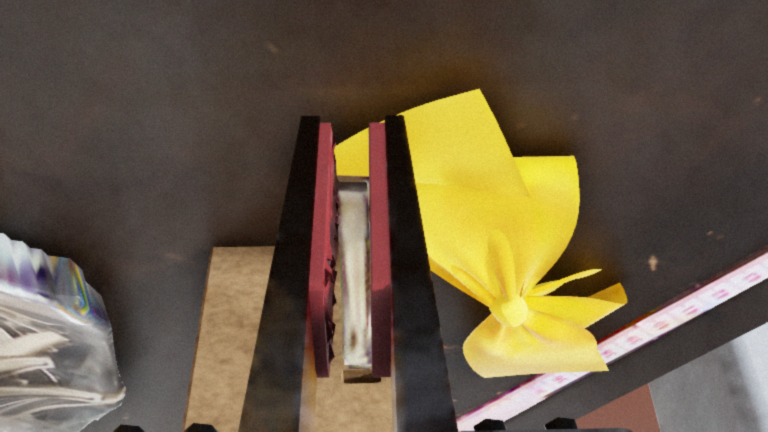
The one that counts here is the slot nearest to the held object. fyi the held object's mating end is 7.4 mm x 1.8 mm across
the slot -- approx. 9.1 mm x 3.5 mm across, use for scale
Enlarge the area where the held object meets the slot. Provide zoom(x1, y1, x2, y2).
zoom(240, 230, 440, 430)
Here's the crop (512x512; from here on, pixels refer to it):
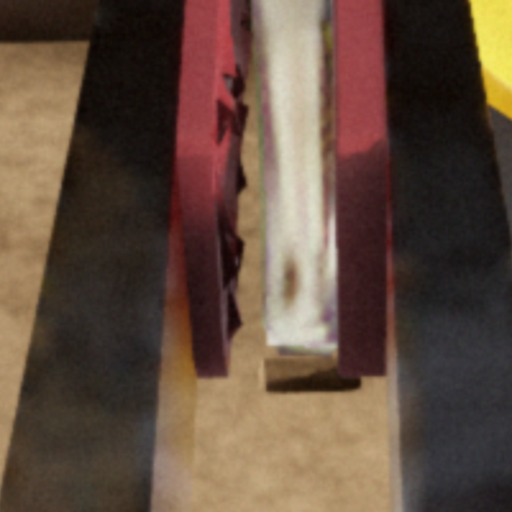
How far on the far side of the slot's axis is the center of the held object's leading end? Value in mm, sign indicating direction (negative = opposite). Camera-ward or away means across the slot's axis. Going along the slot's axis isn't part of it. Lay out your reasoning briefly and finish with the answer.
Leading end at [305, 354], slot at [310, 375]
Gap along the axis ≈ 6.3 mm
Pushed straight in, it lands at [307, 390]
Its miss has a component of 15.5 px toward the camera
Scale that way ≈ 10.06 px/mm
Offset = 15.5 / 10.06 = 1.5 mm
Final answer: -1.5
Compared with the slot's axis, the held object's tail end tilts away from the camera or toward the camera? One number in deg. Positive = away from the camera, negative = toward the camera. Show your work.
Leading end at [305, 354]
30 mm back along its center line: [294, 47]
If it were straight, that would be at [294, 148]
The difference has a component of 118.4 px away from the camera
At about 10.36 px/mm, that's 118.4 / 10.36 = 11.4 mm
Its tail end leans asin(11.4 / 30) = 22° that way, so its leading end points toward the camera
Final answer: 22
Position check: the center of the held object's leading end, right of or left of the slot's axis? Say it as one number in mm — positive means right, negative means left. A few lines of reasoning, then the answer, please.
Leading end at [305, 354], slot at [310, 375]
Gap along the axis ≈ 6.3 mm
Pushed straight in, it lands at [307, 390]
Its miss has a component of 3.6 px left
Scale that way ≈ 11.34 px/mm
Offset = 3.6 / 11.34 = 0.3 mm
Final answer: -0.3
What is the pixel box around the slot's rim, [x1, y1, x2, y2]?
[258, 356, 361, 393]
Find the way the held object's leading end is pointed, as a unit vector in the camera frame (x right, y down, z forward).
[0.01, 0.89, 0.45]
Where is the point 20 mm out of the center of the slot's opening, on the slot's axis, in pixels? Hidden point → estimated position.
[304, 250]
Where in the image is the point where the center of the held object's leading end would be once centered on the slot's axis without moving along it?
[308, 338]
